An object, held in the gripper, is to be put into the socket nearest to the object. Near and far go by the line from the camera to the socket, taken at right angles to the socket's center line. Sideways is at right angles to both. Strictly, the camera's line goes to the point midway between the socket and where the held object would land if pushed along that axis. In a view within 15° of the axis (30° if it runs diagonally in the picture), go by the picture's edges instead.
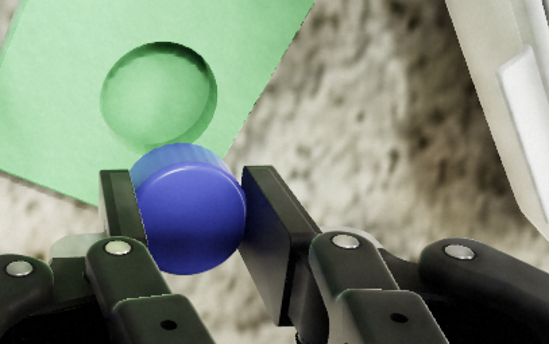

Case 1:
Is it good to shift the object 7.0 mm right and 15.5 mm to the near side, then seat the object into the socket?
Not yet. Swing the object's tail end 6.7° to the far side, pivoting on its leading end. Then make that move, and push it straight in.
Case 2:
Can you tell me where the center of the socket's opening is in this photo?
(158, 101)
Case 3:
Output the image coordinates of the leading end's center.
(177, 199)
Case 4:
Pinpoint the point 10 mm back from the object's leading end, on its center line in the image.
(184, 212)
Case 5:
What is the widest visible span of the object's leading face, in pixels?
118
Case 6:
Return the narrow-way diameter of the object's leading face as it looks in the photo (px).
108
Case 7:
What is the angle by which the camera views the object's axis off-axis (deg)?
22.0
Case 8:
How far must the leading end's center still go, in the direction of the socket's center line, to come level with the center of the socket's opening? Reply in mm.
30.5 mm
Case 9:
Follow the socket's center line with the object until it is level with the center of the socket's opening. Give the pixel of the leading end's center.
(158, 155)
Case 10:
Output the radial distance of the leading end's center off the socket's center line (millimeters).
17.0
